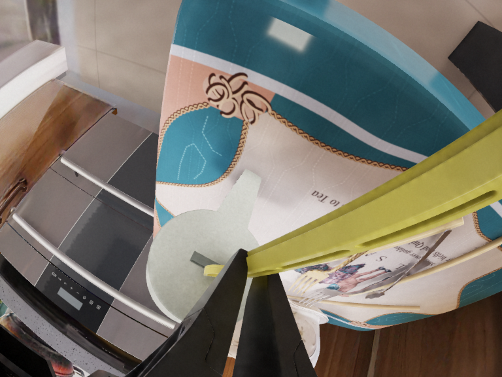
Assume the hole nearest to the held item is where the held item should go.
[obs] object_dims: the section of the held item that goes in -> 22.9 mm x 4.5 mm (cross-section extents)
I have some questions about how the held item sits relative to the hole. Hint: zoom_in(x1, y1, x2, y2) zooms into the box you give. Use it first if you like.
zoom_in(180, 180, 360, 360)
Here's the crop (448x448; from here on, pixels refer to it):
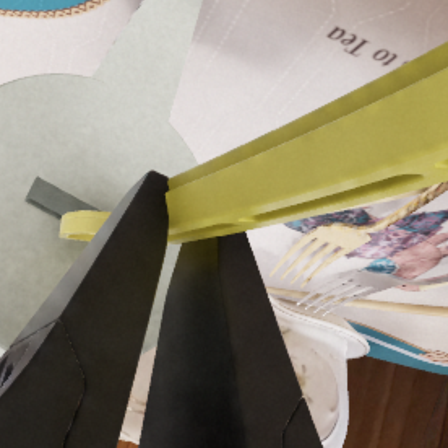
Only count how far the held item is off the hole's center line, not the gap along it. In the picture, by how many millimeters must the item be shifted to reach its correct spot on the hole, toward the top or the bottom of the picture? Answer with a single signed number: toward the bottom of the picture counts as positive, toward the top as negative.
-4.9 mm
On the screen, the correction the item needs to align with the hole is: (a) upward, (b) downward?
(a) upward
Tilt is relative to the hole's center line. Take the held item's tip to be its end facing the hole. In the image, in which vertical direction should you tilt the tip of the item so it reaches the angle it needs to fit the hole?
Down
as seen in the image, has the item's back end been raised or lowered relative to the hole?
it's been lowered.
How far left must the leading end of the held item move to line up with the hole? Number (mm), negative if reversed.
5.5
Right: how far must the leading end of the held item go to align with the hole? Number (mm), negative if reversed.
-5.5
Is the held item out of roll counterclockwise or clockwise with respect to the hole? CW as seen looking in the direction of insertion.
counterclockwise
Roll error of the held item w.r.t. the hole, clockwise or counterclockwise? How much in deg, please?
counterclockwise, 18°
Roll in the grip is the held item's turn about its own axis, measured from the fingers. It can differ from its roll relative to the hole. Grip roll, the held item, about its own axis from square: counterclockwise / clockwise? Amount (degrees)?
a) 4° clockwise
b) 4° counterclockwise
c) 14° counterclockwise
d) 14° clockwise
c
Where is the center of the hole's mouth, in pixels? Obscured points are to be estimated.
[77, 214]
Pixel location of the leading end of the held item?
[102, 235]
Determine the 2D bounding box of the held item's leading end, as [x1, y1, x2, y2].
[57, 218, 144, 250]
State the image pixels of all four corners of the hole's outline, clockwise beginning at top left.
[36, 175], [129, 225], [119, 251], [24, 200]
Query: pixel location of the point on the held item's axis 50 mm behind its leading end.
[188, 210]
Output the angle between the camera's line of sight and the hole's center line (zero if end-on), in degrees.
21°
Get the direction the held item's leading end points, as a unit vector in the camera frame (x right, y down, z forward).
[-0.38, 0.39, 0.84]
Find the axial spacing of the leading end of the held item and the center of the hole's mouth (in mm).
2.2 mm
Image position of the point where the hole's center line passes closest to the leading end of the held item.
[80, 212]
